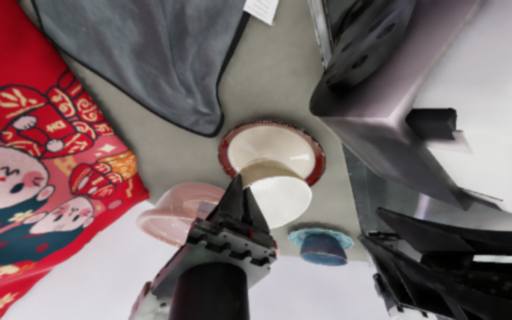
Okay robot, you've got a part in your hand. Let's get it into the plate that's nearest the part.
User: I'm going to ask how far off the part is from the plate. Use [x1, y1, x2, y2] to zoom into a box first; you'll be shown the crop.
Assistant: [130, 30, 350, 250]
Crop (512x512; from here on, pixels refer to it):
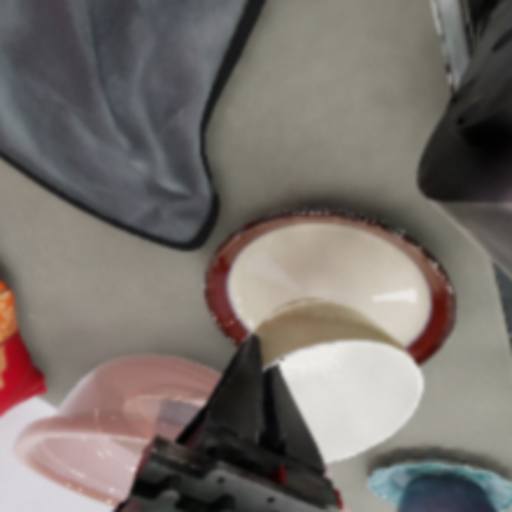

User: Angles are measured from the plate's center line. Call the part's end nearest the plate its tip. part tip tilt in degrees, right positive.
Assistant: -20.3

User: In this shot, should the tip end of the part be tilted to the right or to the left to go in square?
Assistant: It should be tilted to the right.

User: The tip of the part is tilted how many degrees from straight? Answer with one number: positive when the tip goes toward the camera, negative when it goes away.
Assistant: -9.6°

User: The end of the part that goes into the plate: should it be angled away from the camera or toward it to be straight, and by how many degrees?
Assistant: Toward the camera, 9.6°

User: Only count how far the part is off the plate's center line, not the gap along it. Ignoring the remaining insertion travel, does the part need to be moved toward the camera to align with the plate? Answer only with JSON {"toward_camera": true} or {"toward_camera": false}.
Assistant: {"toward_camera": false}

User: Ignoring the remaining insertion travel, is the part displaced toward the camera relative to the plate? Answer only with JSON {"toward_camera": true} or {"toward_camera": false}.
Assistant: {"toward_camera": true}
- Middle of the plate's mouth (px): (323, 318)
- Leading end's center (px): (304, 335)
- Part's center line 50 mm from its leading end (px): (320, 392)
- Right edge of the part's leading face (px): (350, 333)
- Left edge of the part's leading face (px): (255, 338)
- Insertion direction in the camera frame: [0.18, -0.72, 0.67]
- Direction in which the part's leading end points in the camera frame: [-0.18, -0.63, 0.76]
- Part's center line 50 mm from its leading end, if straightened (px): (291, 397)
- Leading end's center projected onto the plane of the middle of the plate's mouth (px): (311, 297)
